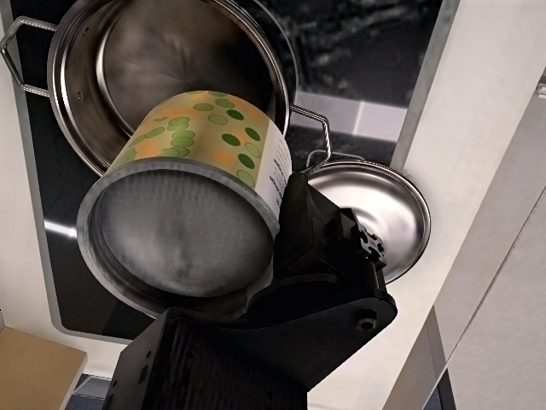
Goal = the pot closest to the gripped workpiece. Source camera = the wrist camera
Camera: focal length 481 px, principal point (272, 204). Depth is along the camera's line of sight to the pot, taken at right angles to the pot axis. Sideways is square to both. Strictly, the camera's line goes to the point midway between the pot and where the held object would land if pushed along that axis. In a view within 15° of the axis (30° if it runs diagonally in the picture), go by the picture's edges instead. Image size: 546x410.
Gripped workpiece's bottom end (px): (212, 166)
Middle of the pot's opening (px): (168, 108)
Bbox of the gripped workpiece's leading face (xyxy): [134, 90, 291, 229]
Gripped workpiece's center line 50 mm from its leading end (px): (183, 243)
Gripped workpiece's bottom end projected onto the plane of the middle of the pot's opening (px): (217, 153)
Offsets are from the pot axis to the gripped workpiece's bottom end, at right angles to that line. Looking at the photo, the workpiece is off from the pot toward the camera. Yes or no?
No
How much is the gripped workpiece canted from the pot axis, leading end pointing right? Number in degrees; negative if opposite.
0
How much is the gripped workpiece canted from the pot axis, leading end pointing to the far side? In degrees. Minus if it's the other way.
0
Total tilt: 0°
